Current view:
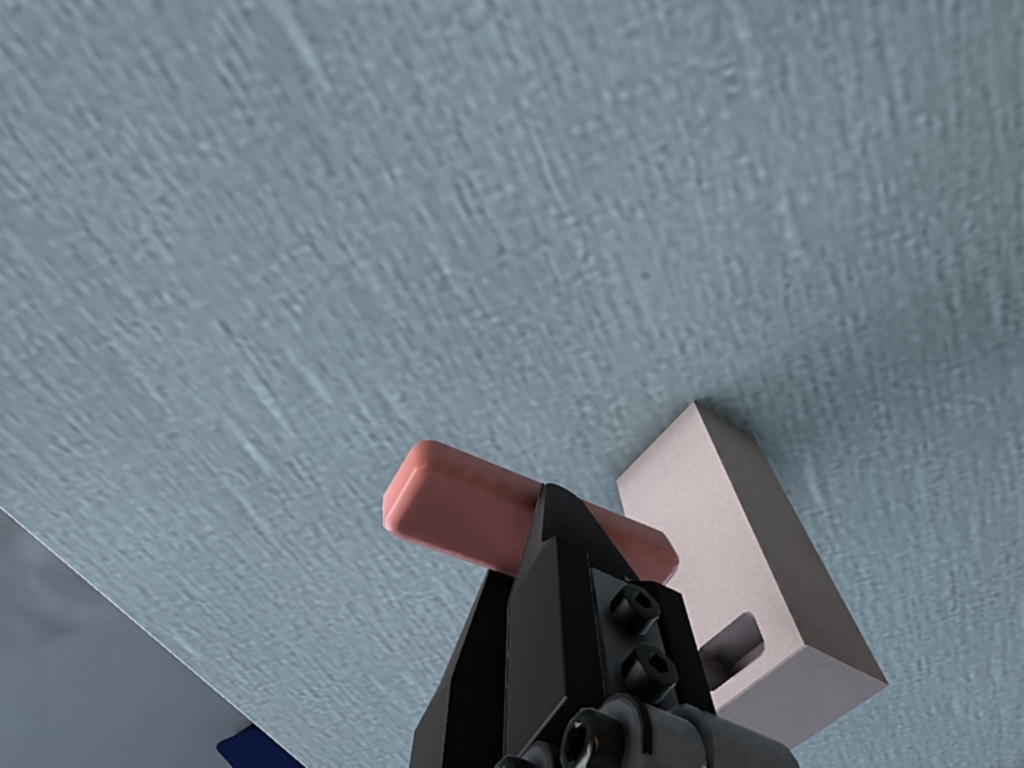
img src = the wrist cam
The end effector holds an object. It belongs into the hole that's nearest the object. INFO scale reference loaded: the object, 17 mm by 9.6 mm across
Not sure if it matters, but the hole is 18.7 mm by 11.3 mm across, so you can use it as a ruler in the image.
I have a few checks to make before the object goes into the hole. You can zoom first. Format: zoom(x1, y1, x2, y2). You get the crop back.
zoom(350, 198, 920, 768)
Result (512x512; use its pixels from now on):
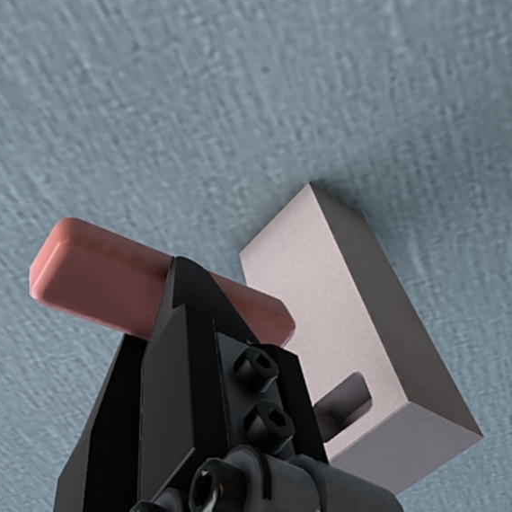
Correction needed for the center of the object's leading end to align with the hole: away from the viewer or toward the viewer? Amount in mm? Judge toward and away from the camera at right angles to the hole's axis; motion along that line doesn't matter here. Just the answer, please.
7.6 mm away
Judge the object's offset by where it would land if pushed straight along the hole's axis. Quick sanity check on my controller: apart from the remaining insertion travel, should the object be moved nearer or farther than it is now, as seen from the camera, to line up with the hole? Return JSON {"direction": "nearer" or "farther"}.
{"direction": "farther"}
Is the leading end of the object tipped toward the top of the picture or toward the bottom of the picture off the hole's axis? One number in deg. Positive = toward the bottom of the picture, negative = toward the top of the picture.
-4.6
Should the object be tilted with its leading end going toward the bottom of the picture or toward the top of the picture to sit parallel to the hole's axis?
down
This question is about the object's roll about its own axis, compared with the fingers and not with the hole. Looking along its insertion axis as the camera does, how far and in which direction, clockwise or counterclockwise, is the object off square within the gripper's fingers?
It's 2.2° counterclockwise off square in the fingers.
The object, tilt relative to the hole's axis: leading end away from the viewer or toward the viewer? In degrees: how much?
1.3° away
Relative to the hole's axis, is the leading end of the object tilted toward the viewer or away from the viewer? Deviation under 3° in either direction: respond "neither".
neither
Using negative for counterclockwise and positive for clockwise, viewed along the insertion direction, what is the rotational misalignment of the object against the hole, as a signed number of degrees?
-9.3°
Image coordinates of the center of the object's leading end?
(274, 340)
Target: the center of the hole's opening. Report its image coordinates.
(340, 407)
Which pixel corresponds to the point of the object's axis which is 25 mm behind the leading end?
(183, 306)
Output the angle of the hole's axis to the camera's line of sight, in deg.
46.8
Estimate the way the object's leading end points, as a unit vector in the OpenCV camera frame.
[0.84, 0.39, 0.37]
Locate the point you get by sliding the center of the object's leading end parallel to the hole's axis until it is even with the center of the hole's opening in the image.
(372, 388)
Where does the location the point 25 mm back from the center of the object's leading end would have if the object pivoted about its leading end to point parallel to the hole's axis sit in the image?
(185, 297)
